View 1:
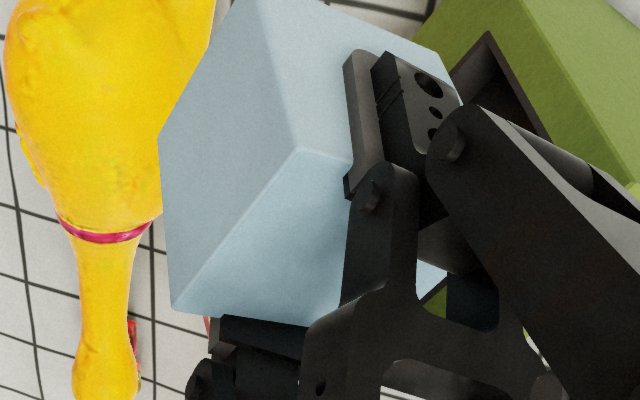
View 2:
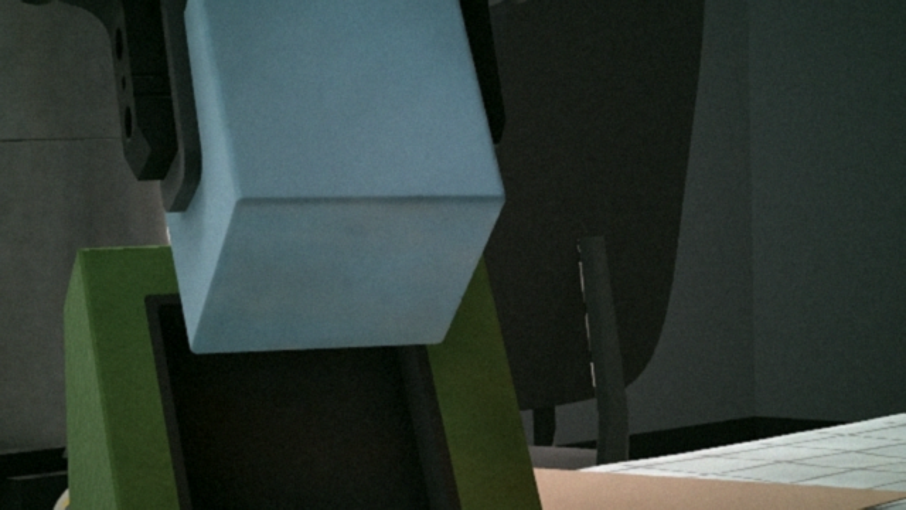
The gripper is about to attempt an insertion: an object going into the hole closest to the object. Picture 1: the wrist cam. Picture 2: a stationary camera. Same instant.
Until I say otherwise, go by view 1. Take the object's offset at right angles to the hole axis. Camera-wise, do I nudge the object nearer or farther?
farther

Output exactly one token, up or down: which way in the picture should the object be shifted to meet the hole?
up

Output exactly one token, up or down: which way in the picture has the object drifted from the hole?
down
